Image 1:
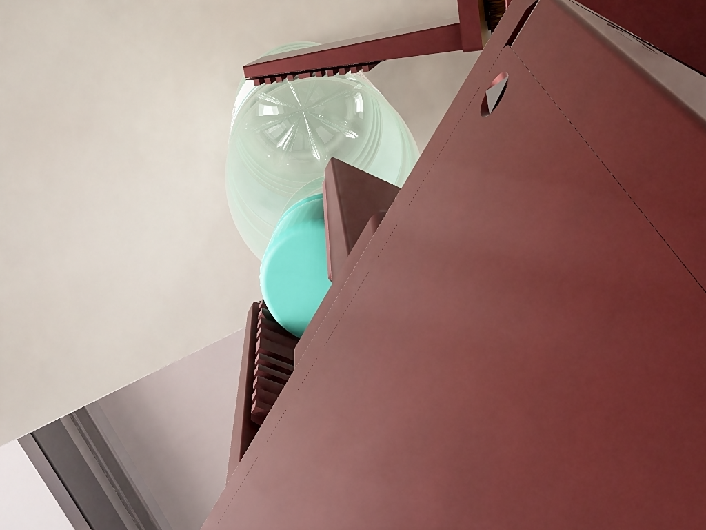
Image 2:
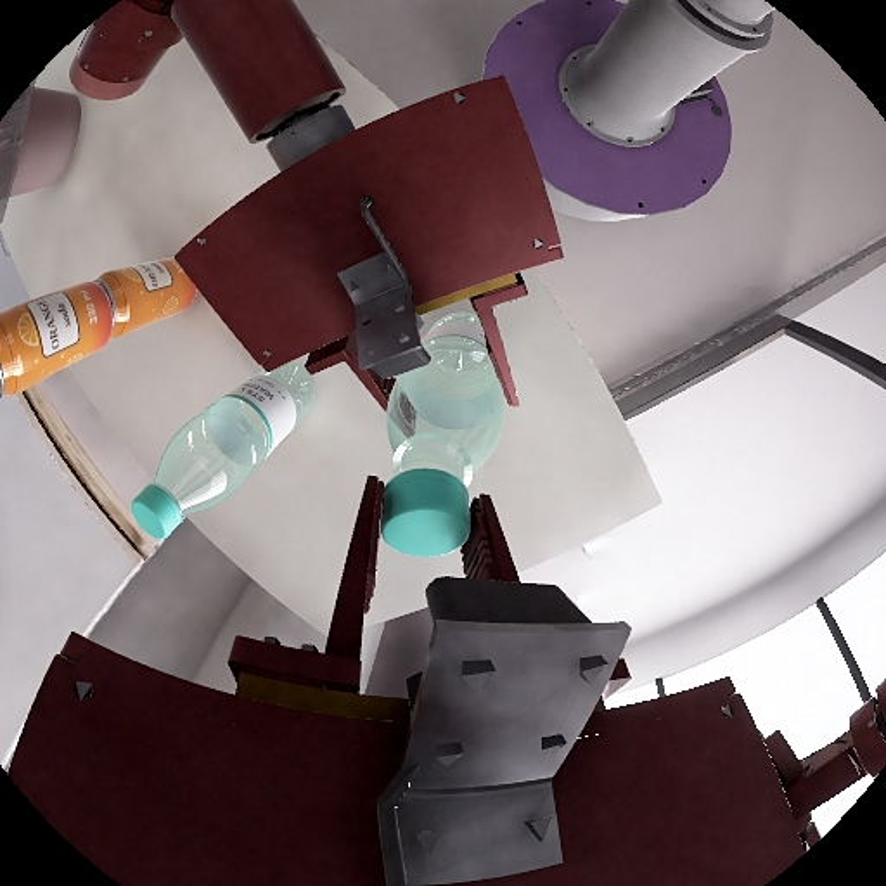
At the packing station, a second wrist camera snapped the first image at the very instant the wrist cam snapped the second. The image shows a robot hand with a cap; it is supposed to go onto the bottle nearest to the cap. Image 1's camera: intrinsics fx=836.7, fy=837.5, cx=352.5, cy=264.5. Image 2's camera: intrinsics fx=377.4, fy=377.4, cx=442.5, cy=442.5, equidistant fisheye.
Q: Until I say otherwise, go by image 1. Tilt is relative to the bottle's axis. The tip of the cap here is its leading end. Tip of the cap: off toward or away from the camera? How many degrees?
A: Toward, 2°
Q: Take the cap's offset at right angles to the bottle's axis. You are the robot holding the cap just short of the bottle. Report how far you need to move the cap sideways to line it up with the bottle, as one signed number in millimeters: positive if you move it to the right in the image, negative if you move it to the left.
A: +1.9 mm
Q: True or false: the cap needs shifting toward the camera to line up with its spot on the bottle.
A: False
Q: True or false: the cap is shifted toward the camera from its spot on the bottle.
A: True
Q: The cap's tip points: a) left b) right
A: b
